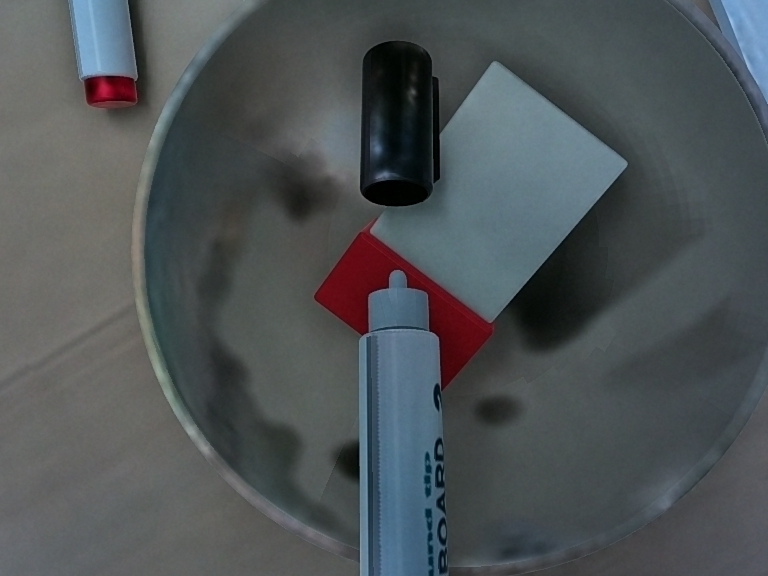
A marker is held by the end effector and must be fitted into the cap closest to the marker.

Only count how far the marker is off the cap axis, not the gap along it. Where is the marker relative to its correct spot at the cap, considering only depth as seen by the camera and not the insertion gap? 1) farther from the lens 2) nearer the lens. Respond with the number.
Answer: 2

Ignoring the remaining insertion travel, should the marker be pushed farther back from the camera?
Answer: Yes.

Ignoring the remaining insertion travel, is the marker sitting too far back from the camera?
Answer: No.

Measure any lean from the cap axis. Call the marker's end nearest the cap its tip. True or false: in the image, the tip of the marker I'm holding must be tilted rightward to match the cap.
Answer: True

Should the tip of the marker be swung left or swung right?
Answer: It should be swung right.
